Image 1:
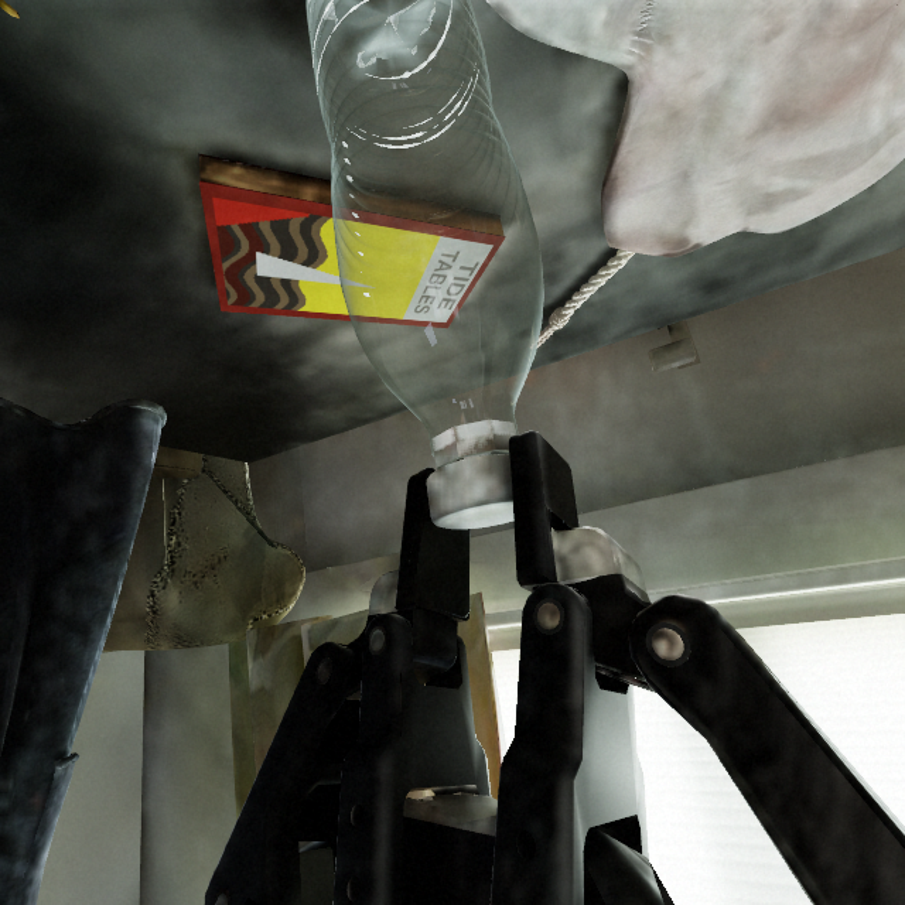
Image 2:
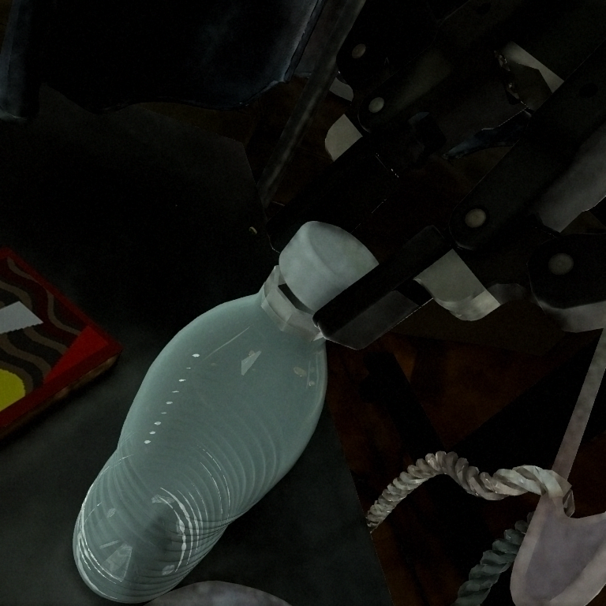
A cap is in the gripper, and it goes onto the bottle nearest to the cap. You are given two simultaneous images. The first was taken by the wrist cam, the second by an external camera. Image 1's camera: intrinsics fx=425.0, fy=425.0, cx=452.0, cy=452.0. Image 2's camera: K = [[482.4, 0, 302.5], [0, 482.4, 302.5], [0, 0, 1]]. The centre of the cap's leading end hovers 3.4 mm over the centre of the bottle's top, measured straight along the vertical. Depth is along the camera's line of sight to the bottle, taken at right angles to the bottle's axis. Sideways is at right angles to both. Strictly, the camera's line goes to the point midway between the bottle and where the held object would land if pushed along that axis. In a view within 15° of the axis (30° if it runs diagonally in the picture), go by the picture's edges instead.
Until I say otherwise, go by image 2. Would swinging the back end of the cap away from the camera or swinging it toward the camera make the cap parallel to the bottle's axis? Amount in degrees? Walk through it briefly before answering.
If it were straight, the cap would be seen about 58° from end-on
It's seen about 61° from end-on
Its back end leans 61 - 58 = 3° away from the camera, so its leading end points toward the camera
Answer: 3° toward

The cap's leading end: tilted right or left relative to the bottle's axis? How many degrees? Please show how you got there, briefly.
Leading end at (322, 284)
10 mm back along its center line: (342, 260)
If it were straight, that would be at (339, 258)
The difference has a component of 3.5 px right
At about 3.63 px/mm, that's 3.5 / 3.63 = 1.0 mm
Its back end leans asin(1.0 / 10) = 6° that way, so its leading end points left
Answer: 6° left

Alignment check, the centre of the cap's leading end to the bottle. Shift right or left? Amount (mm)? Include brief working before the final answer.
Leading end at (322, 284), bottle at (310, 290)
Gap along the axis ≈ 3.4 mm
Pushed straight on, it lands at (316, 292)
Its miss has a component of 6.2 px right
Scale that way ≈ 3.45 px/mm
Offset = 6.2 / 3.45 = 1.8 mm
Answer: 1.8 mm left

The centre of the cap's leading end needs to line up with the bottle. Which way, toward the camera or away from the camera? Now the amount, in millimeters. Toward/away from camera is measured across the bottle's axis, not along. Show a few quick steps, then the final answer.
Image 2: leading end at (322, 284), bottle at (310, 290)
Image 1: leading end at (480, 474), bottle at (478, 463)
Let g be the gap along the axis, d the offset away from image 2's camera, and s the offset to the right in image 2
s ≈ 1.8 mm
In image 2 it looks 3.4 mm out along the axis: 0.83 g + 0.55 d = 3.4
In image 1 it looks -0.2 mm across the axis (right is positive): -0.93 d + 0.36 s = -0.2
Solving: g = 3.5 mm, d = 0.9 mm
Answer: 0.9 mm toward
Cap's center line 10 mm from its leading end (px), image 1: (486, 509)
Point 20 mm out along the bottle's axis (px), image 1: (492, 535)
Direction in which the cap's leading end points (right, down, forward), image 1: [-0.15, -0.92, 0.36]
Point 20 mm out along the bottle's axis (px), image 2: (345, 238)
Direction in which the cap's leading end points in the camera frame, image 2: [-0.56, 0.63, 0.54]
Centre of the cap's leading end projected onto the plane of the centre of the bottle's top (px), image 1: (477, 462)

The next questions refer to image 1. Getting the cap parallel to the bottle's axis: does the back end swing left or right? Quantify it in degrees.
1° right

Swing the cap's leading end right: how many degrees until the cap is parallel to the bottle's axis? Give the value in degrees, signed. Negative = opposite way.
-1
